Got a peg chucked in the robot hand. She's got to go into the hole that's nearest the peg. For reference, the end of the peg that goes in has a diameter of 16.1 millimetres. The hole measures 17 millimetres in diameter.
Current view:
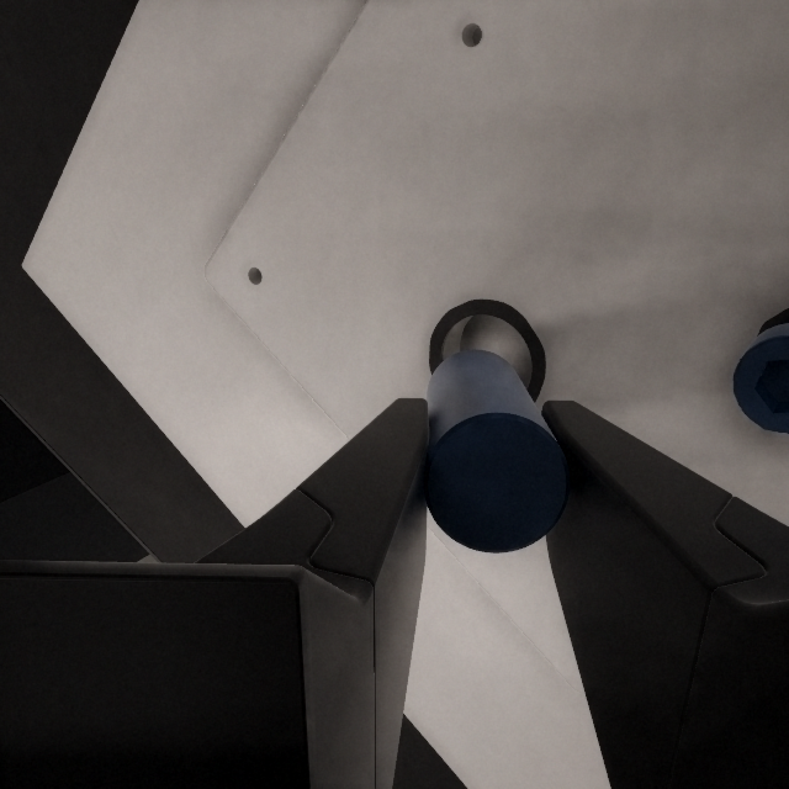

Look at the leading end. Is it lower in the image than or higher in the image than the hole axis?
lower
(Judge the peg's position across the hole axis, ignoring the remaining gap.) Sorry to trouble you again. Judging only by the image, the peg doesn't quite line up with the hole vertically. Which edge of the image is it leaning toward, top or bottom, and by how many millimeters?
Bottom, 4.0 mm
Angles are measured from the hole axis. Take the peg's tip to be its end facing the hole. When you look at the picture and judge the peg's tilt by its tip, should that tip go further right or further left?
The tip should go further right.
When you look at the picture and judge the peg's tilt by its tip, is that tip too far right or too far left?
The tip is too far left.
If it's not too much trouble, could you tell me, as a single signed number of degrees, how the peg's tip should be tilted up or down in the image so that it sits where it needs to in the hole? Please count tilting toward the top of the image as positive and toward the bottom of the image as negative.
+8°
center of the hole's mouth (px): (485, 363)
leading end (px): (474, 396)
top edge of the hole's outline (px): (486, 314)
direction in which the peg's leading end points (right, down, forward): [0.05, -0.19, 0.98]
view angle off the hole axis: 28 deg
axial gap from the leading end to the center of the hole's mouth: 6.4 mm
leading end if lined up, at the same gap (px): (469, 372)
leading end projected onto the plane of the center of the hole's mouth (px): (489, 386)
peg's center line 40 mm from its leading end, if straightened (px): (346, 484)
